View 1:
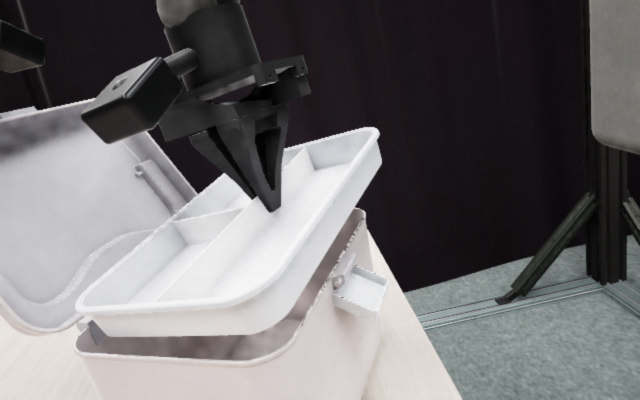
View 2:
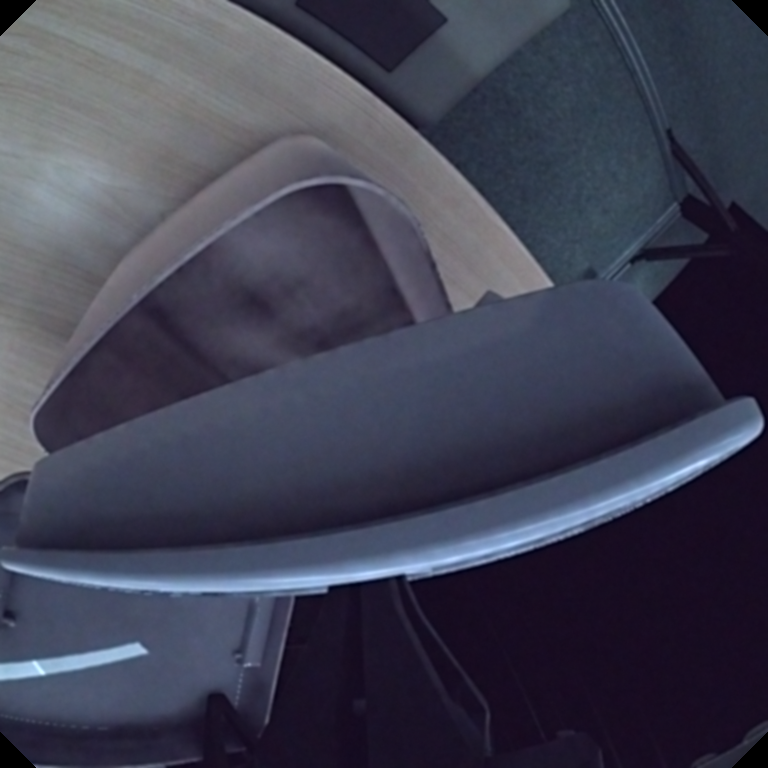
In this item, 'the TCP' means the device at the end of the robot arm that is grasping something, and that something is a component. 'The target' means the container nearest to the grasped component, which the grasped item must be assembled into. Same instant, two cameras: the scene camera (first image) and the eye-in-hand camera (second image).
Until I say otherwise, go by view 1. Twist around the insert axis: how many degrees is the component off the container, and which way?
6°, clockwise
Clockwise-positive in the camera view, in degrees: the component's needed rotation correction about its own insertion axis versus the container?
-6°
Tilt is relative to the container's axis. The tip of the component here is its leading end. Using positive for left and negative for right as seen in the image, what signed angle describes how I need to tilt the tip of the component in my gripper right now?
11°
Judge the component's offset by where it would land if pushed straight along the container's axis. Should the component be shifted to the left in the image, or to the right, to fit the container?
It should be shifted to the left.
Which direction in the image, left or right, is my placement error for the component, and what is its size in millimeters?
Right, 18.4 mm
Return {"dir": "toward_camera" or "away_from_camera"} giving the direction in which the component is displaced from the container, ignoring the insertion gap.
{"dir": "toward_camera"}
